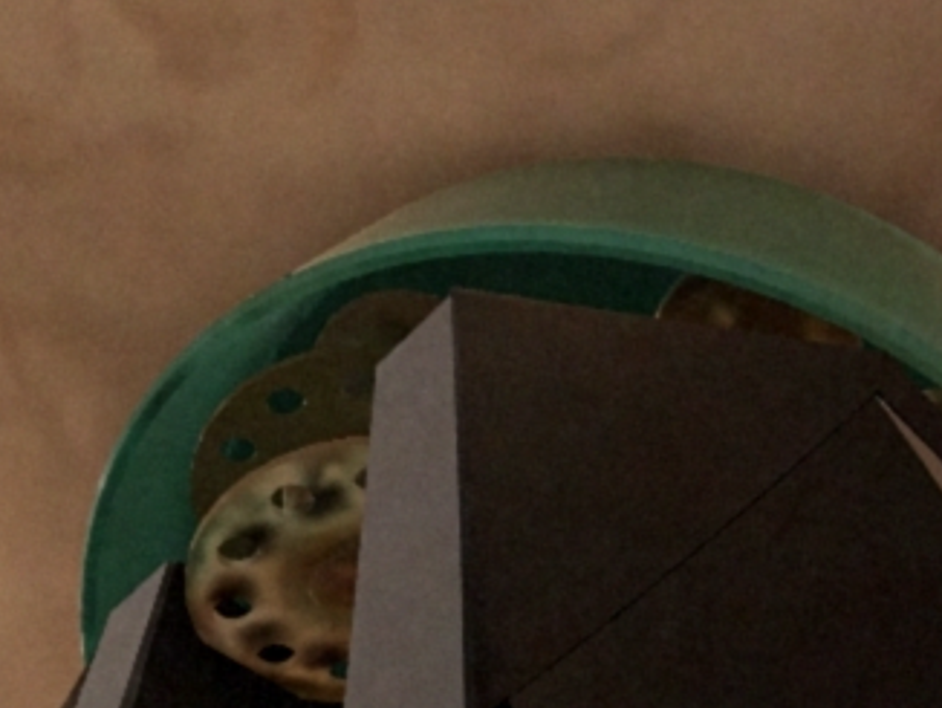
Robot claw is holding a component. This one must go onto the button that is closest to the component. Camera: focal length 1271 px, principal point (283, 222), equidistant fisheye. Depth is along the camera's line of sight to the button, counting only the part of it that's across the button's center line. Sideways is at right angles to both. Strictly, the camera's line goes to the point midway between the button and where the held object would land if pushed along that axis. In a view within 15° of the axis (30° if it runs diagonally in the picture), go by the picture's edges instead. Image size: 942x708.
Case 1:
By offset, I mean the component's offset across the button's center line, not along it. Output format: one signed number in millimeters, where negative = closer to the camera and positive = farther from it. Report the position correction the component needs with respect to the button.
2.6
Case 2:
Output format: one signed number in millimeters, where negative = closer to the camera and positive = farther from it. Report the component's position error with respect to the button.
-2.6
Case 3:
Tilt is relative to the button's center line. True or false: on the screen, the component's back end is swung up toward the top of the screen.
False
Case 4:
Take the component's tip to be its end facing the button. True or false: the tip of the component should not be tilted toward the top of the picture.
True
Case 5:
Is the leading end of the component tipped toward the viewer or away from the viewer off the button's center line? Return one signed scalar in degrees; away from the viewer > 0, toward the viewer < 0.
14
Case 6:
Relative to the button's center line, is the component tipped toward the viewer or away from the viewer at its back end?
toward
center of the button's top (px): (406, 406)
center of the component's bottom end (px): (346, 476)
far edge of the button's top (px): (340, 471)
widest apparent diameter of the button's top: 232 px
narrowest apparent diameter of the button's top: 193 px
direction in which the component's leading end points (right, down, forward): [-0.03, -0.44, 0.90]
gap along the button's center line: 14.5 mm
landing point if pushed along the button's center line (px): (433, 392)
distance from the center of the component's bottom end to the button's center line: 2.7 mm
